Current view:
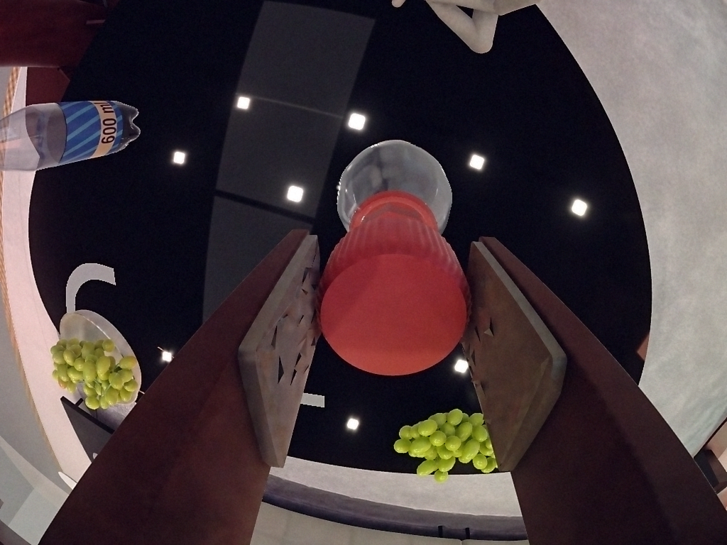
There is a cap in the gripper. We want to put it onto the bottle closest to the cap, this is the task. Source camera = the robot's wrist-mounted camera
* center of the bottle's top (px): (393, 250)
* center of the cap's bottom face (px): (392, 281)
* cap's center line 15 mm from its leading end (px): (393, 319)
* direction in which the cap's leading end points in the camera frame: [0.07, -0.44, 0.90]
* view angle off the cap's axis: 28°
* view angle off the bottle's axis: 20°
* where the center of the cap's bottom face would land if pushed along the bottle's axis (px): (393, 241)
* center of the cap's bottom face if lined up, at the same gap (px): (391, 293)

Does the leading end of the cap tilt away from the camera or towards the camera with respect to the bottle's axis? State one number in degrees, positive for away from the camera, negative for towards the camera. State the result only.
-3

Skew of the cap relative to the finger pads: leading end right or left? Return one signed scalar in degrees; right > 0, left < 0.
+1

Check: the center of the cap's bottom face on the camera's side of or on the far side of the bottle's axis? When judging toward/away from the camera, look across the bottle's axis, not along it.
camera's side

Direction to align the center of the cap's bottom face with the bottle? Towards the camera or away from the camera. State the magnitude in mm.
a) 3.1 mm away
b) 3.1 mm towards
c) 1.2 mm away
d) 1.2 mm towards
a
